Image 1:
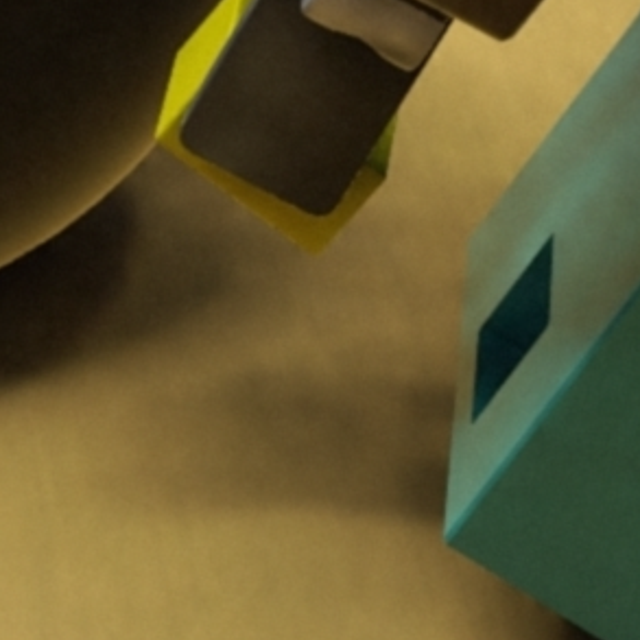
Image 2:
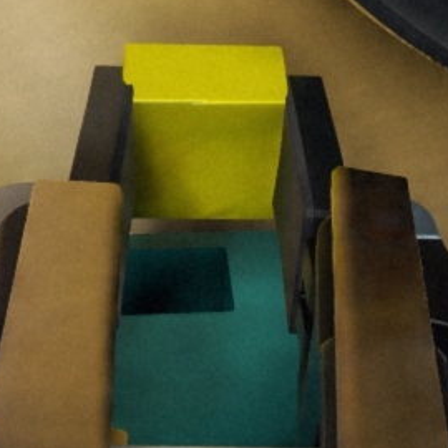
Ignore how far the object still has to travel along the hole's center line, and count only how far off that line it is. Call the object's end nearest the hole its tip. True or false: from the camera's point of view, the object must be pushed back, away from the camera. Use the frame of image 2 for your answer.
True

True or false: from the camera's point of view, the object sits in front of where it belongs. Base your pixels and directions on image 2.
True

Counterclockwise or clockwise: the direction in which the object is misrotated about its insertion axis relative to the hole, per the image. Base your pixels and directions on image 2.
clockwise

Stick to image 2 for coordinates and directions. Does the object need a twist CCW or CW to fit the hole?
It needs a 3° twist CCW.

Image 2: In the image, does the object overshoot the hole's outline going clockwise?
Yes.

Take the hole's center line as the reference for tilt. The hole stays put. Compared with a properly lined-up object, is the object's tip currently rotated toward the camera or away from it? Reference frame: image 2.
The tip is rotated 4° away from the camera.

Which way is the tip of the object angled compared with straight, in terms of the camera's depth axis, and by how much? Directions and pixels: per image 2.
Away from the camera, 4°

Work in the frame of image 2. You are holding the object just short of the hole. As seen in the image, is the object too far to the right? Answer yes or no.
Yes
